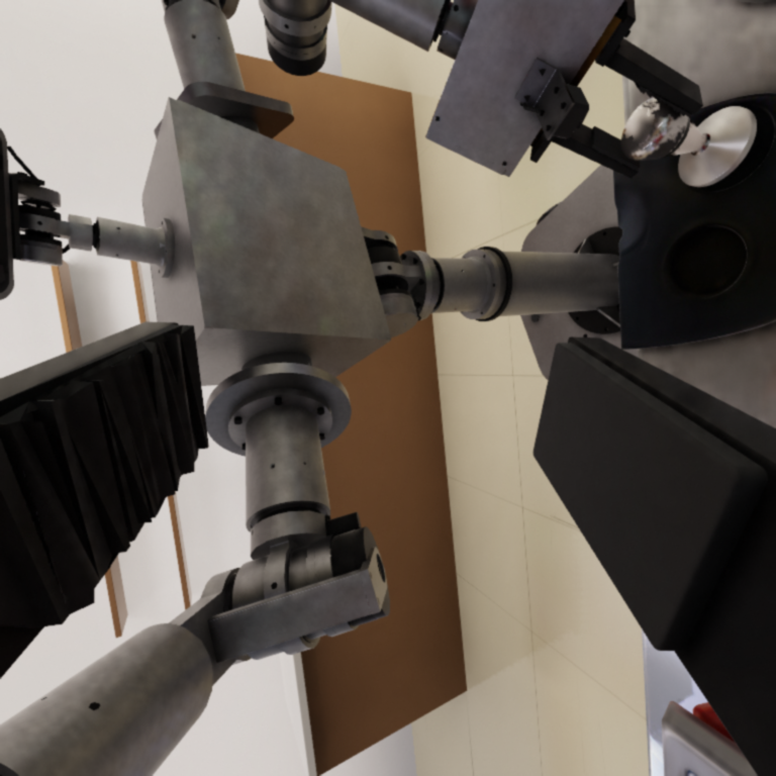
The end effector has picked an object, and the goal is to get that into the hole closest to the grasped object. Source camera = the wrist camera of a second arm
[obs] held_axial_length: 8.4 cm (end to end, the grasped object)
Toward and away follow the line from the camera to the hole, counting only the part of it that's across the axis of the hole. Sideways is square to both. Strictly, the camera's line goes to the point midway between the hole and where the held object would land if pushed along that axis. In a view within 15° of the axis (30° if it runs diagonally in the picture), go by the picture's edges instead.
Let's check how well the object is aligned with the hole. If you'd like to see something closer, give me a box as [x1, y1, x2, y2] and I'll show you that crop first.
[566, 30, 776, 240]
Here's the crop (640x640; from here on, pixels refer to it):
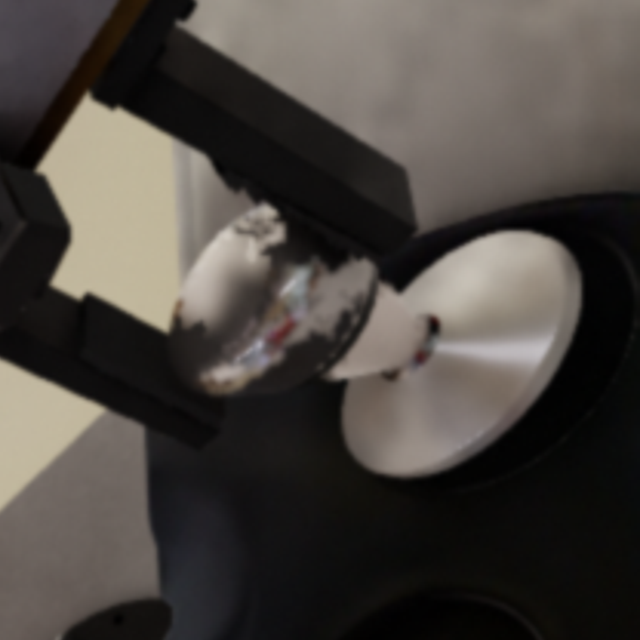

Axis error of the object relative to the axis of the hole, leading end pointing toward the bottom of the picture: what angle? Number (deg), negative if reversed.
1

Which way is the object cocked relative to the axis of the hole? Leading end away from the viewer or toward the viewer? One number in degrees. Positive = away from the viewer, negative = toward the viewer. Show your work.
If it were straight, the object would be seen about 29° from end-on
It's seen about 43° from end-on
Its back end leans 43 - 29 = 14° away from the viewer, so its leading end points toward the viewer
=> -14

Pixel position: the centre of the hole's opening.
(477, 364)

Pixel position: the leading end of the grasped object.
(459, 361)

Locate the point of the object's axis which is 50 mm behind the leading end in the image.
(321, 322)

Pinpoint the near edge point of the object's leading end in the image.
(549, 383)

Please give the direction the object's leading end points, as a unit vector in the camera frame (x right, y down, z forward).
[0.96, 0.04, 0.27]

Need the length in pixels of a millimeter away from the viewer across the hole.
3.6

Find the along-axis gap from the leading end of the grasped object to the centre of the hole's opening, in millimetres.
9.0 mm

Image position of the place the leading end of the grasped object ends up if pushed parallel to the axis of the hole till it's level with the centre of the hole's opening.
(476, 366)
